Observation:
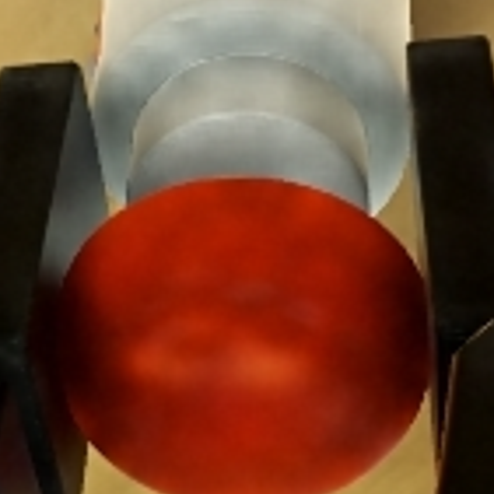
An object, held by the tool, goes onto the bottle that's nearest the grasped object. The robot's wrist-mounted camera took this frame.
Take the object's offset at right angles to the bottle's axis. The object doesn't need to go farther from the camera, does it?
Yes, it does.
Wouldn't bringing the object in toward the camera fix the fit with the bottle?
No
